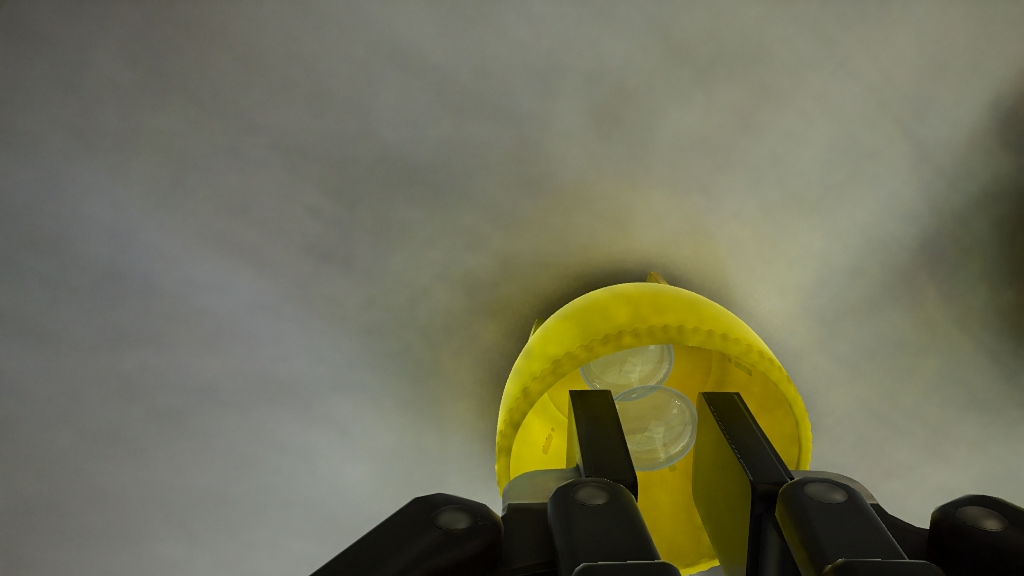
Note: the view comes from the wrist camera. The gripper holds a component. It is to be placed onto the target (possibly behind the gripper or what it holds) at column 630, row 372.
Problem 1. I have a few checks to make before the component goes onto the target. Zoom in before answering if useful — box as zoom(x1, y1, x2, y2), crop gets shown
zoom(540, 280, 740, 480)
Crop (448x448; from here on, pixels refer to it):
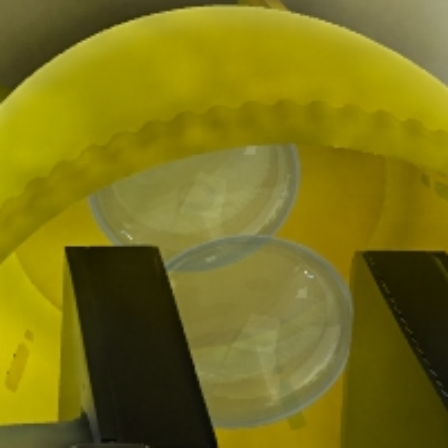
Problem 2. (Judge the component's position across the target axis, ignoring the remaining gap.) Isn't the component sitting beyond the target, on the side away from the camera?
No
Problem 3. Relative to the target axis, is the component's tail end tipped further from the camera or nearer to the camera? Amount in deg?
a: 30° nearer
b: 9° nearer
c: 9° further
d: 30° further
c
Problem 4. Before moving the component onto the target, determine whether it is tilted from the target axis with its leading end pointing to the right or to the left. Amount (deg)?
right, 4°
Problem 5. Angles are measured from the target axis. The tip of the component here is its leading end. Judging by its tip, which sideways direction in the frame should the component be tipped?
Left
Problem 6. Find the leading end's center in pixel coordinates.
[235, 310]
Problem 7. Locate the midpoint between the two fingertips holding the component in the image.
[242, 362]
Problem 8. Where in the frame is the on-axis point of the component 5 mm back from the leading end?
[243, 355]
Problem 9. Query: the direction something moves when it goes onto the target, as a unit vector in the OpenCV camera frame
[-0.04, -0.48, 0.88]
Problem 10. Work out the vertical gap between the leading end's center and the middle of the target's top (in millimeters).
18.7 mm
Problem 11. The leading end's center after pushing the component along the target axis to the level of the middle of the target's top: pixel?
[200, 185]
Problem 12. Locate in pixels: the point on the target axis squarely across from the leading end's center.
[236, 334]
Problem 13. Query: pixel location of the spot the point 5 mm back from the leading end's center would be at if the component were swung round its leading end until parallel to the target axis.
[245, 347]
